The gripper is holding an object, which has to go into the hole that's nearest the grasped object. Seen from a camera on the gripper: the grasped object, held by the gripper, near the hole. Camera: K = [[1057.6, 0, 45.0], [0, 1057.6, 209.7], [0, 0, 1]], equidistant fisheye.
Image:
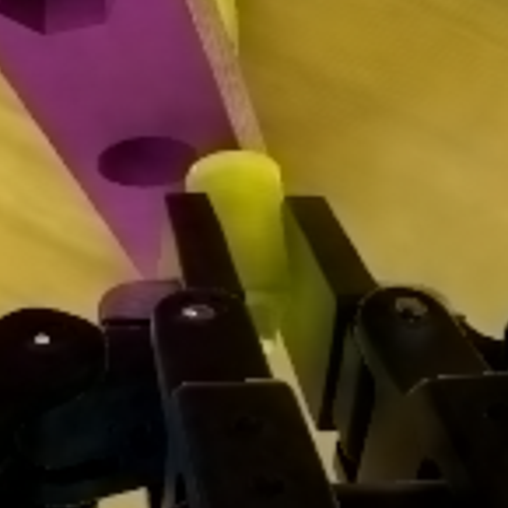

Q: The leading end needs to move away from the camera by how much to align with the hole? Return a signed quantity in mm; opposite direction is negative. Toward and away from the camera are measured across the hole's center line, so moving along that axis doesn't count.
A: +9

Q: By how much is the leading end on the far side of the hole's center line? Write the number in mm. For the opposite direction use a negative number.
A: -9

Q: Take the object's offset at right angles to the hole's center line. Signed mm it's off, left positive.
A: -15 mm

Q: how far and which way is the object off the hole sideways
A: 15 mm right
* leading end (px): [232, 174]
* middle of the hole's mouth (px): [148, 163]
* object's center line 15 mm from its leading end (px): [239, 253]
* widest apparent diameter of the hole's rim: 105 px
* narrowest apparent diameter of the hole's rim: 50 px
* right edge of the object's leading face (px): [279, 171]
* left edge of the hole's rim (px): [96, 167]
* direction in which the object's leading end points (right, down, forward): [0.01, -0.87, 0.49]
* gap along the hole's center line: 9 mm
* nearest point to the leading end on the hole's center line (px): [150, 205]
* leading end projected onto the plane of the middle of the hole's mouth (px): [228, 130]
